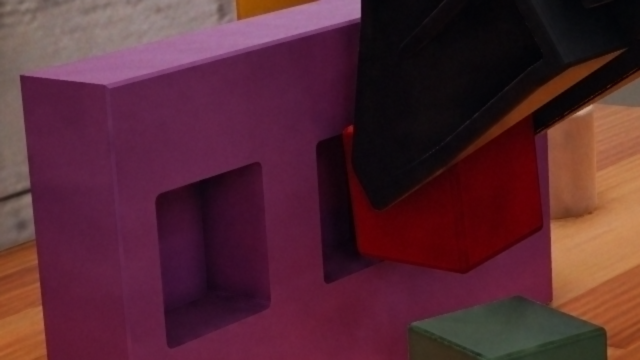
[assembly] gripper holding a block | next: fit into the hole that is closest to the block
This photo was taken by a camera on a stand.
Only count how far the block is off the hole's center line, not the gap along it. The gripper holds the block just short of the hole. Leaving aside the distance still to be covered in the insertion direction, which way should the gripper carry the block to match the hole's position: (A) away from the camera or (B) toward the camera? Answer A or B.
B
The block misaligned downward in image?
No
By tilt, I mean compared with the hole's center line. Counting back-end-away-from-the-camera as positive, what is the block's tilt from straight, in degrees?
-2.0 degrees
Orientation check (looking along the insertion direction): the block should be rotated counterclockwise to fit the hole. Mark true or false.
False
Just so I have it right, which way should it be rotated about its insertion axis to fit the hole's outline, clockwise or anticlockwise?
Clockwise
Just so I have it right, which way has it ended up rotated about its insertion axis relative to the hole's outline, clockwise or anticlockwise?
Anticlockwise
